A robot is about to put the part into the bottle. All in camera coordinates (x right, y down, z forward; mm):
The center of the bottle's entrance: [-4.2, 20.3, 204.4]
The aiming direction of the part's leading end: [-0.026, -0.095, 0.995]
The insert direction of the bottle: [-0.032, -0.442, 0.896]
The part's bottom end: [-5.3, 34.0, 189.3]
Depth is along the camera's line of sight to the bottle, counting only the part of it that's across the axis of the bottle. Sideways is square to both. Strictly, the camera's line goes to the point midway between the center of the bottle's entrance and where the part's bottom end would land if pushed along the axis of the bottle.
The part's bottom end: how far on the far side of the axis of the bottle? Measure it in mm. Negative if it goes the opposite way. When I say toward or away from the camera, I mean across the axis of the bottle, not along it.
6
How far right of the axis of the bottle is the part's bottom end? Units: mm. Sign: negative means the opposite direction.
-2
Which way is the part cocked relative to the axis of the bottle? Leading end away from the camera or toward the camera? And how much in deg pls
Away, 21°
